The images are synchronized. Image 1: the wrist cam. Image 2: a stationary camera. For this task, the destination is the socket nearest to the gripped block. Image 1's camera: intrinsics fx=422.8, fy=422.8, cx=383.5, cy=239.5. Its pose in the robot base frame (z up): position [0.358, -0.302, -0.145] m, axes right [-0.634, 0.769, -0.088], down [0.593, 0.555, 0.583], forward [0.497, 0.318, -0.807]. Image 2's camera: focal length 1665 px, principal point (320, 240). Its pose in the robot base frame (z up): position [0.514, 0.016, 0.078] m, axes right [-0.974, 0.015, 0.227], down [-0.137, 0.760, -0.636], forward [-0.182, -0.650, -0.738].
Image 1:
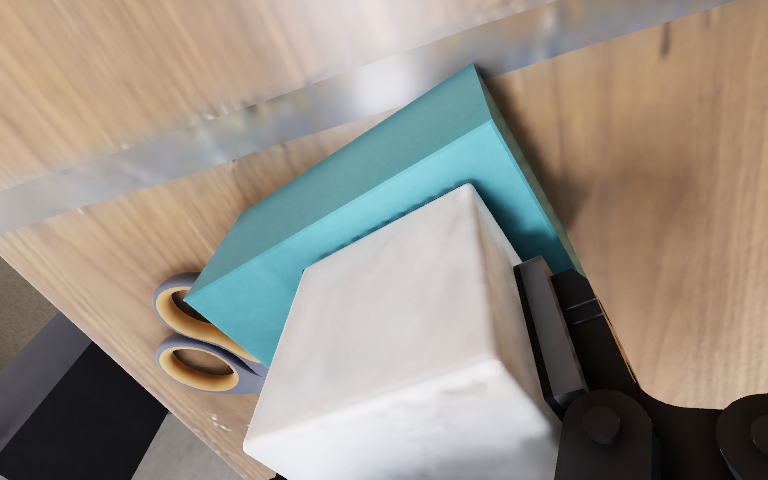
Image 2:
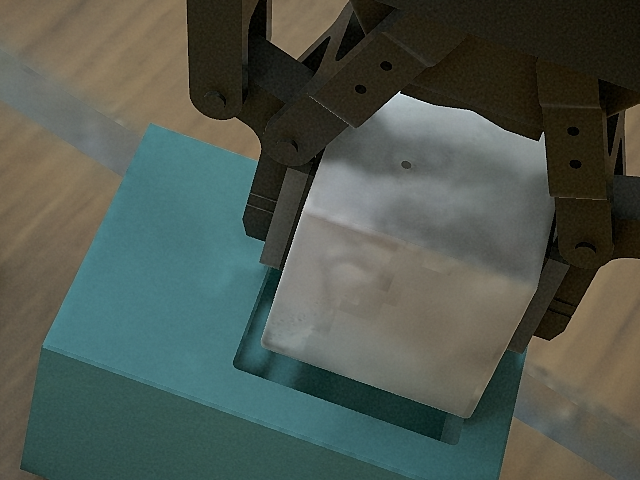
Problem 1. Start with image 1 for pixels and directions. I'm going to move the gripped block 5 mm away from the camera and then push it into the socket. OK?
Yes. It's already straight, so go ahead.
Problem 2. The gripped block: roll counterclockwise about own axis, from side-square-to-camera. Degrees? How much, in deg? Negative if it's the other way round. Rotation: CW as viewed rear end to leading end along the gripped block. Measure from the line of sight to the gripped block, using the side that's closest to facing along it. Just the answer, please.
31
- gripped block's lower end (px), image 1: (431, 291)
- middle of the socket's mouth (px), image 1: (431, 296)
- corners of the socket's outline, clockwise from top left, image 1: (299, 271), (469, 180), (559, 321), (404, 376)
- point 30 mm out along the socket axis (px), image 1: (431, 379)
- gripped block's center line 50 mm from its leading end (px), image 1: (433, 466)
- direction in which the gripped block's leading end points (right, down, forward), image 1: [0.08, -0.60, 0.79]
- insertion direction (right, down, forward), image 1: [0.09, -0.58, 0.81]
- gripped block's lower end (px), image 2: (388, 303)
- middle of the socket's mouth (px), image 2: (371, 319)
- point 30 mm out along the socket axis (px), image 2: (402, 243)
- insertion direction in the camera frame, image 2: [-0.23, 0.64, 0.74]
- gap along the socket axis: 3 mm
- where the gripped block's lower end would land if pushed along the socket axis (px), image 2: (385, 311)
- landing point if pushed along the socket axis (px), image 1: (431, 283)
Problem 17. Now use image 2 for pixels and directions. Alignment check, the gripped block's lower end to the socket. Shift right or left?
left
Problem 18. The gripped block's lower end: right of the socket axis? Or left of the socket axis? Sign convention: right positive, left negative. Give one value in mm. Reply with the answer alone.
2
